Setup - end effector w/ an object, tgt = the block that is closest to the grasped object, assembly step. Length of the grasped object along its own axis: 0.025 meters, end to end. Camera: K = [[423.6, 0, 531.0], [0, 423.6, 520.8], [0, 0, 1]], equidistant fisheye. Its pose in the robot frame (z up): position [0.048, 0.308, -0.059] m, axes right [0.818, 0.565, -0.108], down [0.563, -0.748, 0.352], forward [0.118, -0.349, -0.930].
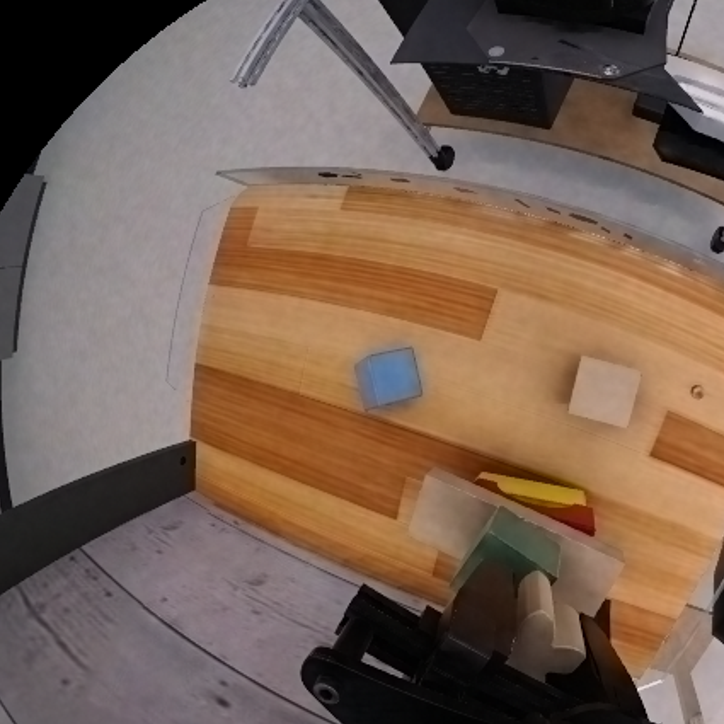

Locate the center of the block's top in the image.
(501, 585)

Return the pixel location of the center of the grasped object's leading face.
(530, 611)

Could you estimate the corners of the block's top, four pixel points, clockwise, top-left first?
(488, 531), (559, 579), (512, 633), (446, 590)

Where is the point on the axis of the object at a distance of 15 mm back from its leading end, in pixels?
(531, 638)

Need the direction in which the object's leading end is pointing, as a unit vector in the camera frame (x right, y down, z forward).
[-0.02, -0.34, 0.94]

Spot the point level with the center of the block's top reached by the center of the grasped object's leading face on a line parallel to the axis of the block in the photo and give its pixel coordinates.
(533, 598)

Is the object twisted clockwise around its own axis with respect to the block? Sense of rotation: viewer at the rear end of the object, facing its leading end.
yes

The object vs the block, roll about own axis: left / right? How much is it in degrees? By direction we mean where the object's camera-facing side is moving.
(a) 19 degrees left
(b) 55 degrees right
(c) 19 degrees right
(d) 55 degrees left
c

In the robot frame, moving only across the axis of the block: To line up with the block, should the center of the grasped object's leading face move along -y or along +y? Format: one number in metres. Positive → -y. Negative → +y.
0.0026

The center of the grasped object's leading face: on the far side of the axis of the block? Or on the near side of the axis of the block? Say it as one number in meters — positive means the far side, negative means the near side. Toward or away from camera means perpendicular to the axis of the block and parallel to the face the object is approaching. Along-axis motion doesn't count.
0.0017

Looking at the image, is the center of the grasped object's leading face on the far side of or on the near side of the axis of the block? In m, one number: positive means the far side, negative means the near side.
0.0017

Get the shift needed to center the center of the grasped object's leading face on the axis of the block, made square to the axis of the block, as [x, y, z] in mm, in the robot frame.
[-11.8, -2.6, 0.0]

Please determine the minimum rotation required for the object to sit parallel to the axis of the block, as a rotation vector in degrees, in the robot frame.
[5, -6, 0]

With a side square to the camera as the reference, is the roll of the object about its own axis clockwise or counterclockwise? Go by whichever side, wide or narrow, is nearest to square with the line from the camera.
counterclockwise

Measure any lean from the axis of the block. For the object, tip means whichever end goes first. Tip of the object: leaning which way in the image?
Left

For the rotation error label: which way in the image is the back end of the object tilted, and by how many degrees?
Right, 7°

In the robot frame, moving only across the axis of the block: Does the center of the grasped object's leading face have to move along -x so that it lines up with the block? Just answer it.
yes

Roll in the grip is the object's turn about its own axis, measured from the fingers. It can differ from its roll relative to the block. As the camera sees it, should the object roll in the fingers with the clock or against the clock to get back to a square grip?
against the clock

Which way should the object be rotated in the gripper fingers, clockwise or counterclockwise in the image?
Counterclockwise
